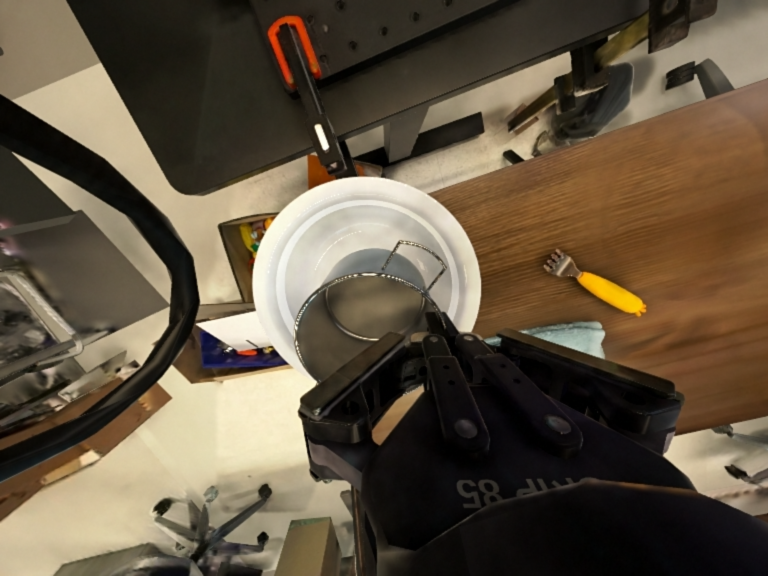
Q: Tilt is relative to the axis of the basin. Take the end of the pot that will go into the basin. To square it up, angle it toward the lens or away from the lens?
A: Away from the lens

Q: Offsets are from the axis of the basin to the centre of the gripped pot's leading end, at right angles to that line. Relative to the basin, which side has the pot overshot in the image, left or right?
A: Right

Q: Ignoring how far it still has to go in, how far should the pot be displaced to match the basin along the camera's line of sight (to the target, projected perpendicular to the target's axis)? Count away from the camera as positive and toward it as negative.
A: +5 mm
